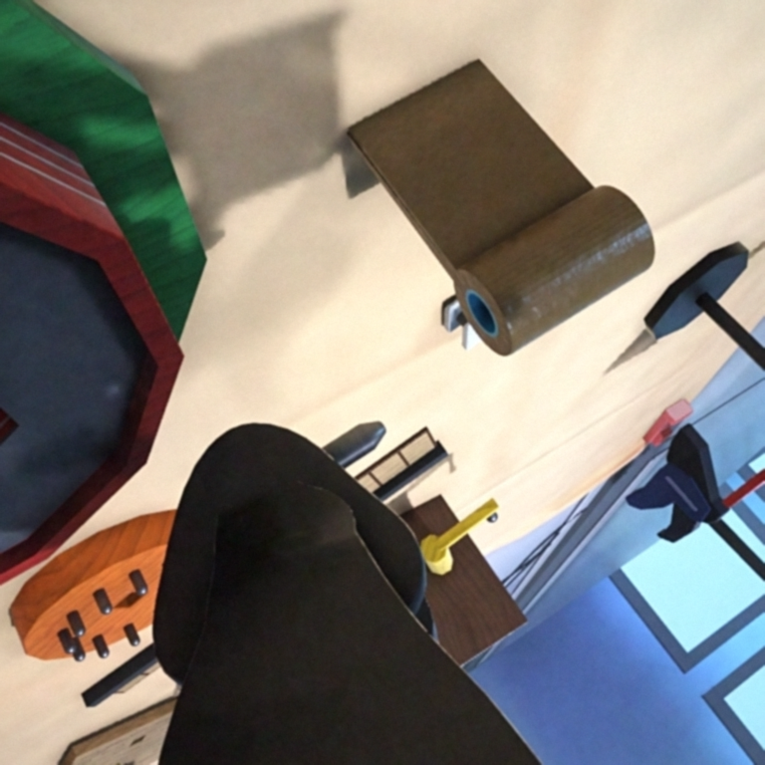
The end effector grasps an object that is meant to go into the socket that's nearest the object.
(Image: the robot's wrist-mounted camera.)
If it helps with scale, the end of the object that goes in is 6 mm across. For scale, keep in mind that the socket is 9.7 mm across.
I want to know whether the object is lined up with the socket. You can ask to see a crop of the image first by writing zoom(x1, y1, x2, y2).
zoom(310, 200, 620, 510)
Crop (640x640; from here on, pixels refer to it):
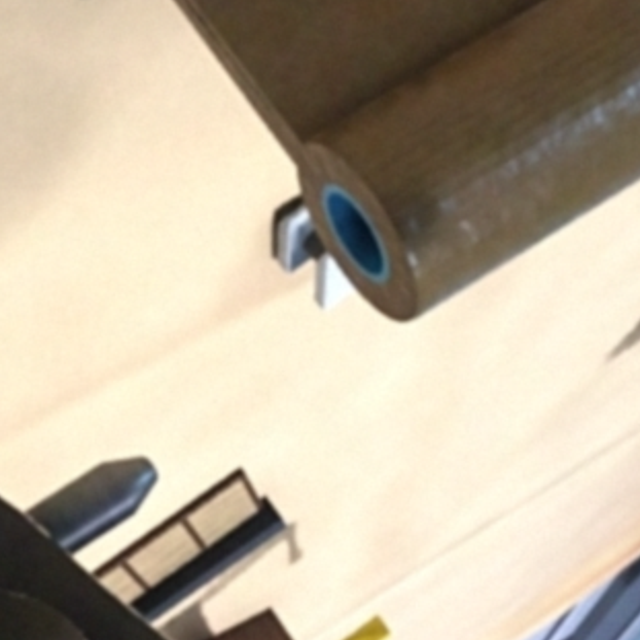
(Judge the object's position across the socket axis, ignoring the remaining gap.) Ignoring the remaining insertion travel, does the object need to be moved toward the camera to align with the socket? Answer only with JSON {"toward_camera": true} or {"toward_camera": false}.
{"toward_camera": false}
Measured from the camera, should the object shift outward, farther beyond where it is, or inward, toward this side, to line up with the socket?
Outward
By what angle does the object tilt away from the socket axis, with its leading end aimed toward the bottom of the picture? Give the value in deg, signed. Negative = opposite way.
-1
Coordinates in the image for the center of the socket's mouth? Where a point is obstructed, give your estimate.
(355, 234)
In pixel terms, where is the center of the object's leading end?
(152, 466)
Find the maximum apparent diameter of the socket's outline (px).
94 px
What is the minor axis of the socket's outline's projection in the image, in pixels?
32 px
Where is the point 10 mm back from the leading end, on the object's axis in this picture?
(64, 522)
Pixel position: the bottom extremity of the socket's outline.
(379, 274)
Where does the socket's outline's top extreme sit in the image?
(330, 193)
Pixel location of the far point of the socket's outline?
(342, 243)
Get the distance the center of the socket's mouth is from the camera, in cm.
16.3 cm
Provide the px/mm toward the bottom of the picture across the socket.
9.7
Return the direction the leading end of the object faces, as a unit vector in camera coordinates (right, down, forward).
[0.83, -0.52, 0.21]
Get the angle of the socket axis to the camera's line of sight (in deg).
71°
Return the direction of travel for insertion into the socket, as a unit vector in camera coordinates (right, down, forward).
[0.84, -0.51, 0.18]
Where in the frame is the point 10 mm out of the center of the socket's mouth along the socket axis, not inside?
(274, 282)
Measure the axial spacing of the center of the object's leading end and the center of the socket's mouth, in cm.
3.15 cm
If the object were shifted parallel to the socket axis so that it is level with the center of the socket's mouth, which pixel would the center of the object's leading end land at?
(419, 301)
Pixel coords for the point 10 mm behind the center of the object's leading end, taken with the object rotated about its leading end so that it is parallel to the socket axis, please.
(63, 521)
